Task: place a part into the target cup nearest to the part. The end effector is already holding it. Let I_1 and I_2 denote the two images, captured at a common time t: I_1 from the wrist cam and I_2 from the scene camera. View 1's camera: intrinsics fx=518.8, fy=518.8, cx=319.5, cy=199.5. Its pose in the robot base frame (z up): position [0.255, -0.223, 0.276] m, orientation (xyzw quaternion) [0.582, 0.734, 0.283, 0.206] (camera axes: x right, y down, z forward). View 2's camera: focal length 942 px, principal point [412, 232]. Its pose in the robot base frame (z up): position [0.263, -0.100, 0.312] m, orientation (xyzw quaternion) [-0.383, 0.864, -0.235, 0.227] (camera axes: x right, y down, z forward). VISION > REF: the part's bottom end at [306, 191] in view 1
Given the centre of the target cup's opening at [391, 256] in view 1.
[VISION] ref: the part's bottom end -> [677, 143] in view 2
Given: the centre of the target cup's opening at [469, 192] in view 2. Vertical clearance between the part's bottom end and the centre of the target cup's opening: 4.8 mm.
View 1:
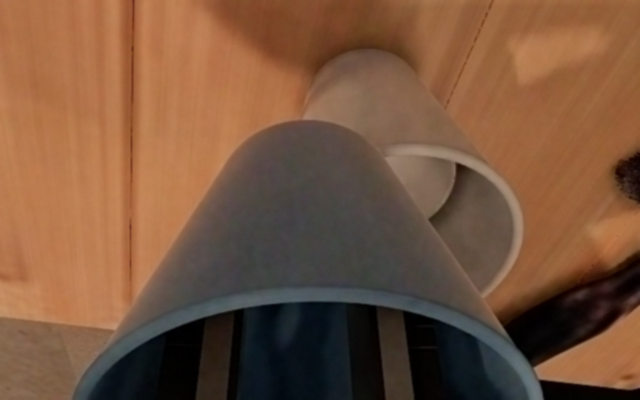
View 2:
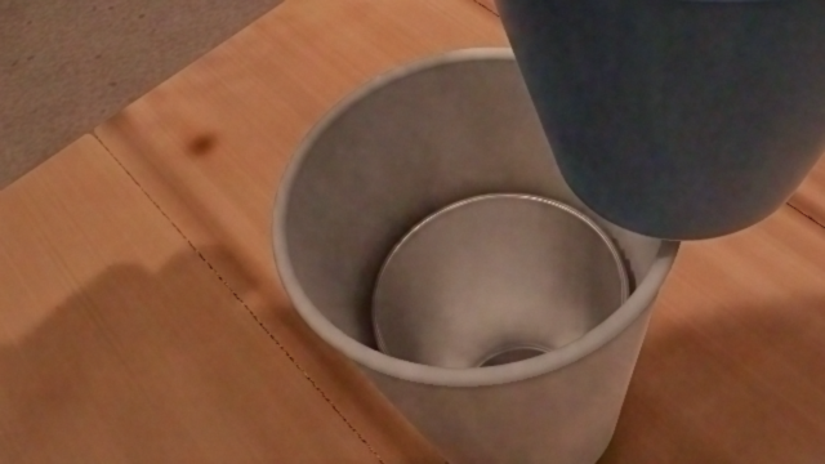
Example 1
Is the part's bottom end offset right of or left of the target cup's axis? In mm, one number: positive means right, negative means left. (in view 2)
45.3
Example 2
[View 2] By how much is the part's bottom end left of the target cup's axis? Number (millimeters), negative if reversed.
-45.3
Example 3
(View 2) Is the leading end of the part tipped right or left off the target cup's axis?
Left
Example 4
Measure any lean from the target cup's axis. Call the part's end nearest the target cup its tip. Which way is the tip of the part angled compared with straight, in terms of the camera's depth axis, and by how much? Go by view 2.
Away from the camera, 2°
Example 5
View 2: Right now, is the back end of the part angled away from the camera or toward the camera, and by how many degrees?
Toward the camera, 2 degrees
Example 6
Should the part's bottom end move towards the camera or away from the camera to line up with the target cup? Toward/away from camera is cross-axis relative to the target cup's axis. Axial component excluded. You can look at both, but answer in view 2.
Towards
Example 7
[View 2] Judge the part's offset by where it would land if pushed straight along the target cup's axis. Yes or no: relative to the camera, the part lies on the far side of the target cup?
Yes
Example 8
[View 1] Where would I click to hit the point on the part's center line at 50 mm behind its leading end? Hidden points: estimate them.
[307, 321]
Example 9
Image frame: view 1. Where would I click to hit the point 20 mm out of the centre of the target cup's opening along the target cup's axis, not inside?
[399, 301]
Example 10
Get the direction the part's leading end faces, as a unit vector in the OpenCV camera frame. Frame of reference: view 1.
[-0.02, -0.60, 0.80]
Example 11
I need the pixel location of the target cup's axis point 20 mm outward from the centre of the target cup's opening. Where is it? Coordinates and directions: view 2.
[452, 133]
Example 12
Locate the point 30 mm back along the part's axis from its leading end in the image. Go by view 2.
[689, 41]
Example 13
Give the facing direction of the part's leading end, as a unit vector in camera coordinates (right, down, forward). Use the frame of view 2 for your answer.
[0.16, 0.55, 0.82]
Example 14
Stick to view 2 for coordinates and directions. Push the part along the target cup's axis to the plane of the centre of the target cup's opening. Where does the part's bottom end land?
[677, 158]
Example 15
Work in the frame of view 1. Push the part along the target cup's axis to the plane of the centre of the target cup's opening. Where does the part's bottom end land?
[306, 181]
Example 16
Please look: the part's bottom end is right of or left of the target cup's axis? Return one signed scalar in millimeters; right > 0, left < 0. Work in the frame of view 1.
-25.3
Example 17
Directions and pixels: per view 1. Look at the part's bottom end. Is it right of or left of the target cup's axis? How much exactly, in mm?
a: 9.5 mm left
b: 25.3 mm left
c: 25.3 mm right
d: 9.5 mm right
b
